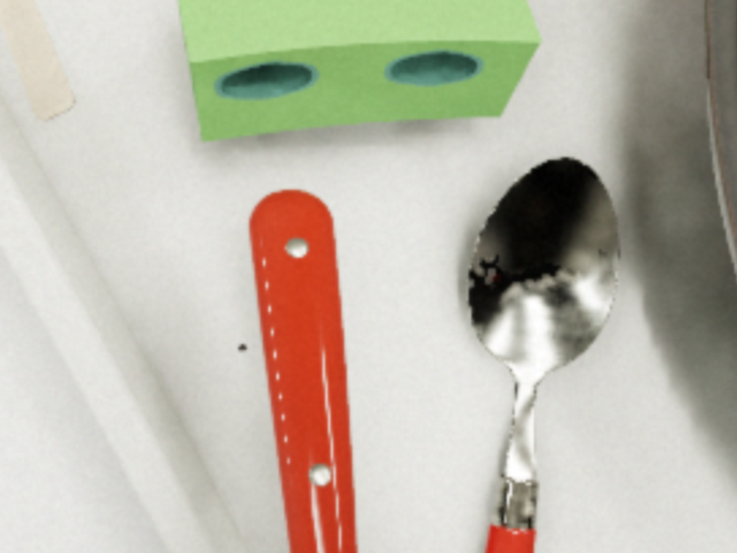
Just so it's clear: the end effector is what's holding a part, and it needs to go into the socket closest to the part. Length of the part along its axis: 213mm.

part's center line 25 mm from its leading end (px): (297, 290)
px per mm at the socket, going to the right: 4.7
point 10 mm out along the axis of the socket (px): (274, 115)

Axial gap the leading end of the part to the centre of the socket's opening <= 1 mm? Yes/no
no
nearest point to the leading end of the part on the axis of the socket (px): (284, 166)
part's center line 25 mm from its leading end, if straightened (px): (306, 288)
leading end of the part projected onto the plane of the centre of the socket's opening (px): (270, 108)

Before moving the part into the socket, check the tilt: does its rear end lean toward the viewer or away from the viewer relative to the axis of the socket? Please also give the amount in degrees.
away, 1°

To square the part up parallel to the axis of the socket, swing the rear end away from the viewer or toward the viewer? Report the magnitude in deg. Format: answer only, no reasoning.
toward, 1°

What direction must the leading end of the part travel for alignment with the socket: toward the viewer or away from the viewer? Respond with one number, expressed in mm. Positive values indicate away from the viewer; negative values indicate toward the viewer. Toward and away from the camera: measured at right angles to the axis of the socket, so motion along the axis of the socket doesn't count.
-12.3

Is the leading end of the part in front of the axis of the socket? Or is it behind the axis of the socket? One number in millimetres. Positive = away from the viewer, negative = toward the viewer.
12.3
